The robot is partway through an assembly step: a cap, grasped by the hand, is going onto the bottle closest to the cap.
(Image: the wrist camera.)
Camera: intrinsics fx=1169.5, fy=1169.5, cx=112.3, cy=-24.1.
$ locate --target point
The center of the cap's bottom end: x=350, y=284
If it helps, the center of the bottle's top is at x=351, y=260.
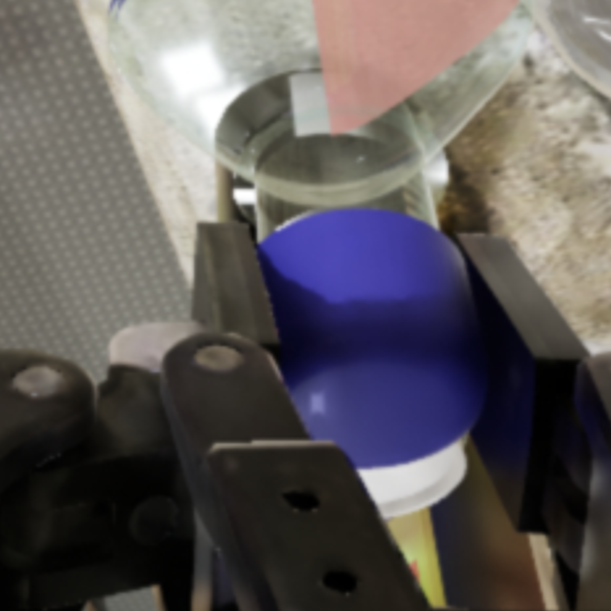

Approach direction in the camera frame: [0.04, -0.64, 0.77]
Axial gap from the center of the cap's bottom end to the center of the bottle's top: 3.7 mm
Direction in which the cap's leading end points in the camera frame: [0.04, -0.59, 0.81]
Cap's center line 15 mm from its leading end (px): x=365, y=379
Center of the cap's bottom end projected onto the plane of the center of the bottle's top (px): x=347, y=262
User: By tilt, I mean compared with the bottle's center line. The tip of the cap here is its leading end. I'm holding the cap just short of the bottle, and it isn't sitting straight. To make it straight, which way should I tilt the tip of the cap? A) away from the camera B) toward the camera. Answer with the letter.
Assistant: B
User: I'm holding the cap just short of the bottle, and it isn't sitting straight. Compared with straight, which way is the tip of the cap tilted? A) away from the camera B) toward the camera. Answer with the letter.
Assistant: A
